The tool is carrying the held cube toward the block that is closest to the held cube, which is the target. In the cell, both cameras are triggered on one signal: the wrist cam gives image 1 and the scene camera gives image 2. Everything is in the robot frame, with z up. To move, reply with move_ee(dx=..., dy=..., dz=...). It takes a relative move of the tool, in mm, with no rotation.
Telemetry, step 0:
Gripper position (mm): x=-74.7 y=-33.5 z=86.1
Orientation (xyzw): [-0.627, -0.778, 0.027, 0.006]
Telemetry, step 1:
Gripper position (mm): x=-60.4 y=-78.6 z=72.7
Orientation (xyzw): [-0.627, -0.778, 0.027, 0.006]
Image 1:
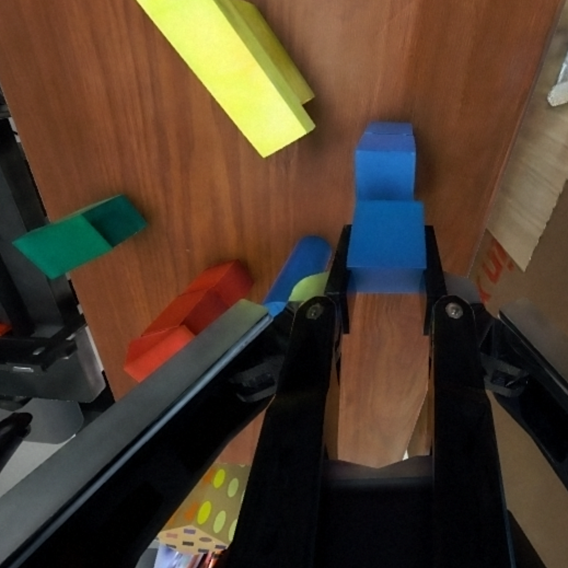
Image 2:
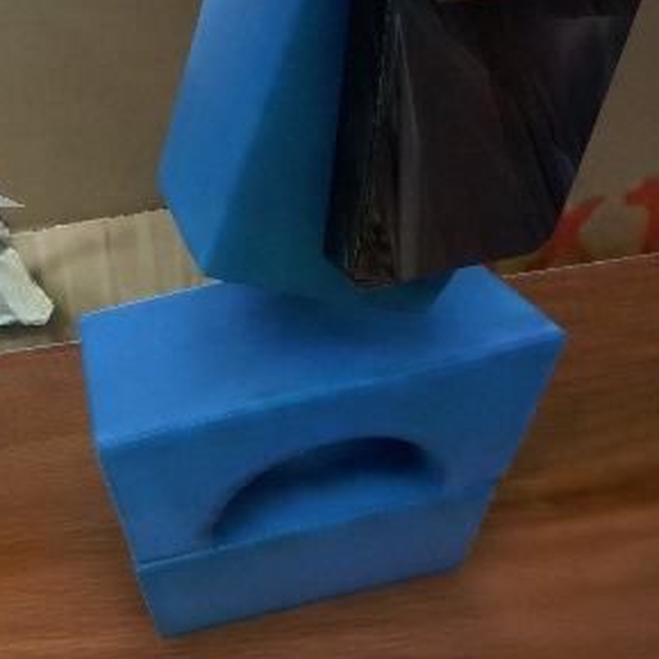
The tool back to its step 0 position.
move_ee(dx=-14.3, dy=45.1, dz=13.4)
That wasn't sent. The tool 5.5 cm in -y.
move_ee(dx=0.0, dy=-55.0, dz=0.0)
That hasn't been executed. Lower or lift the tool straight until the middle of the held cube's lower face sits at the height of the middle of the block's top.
move_ee(dx=0.0, dy=0.0, dz=-10.8)
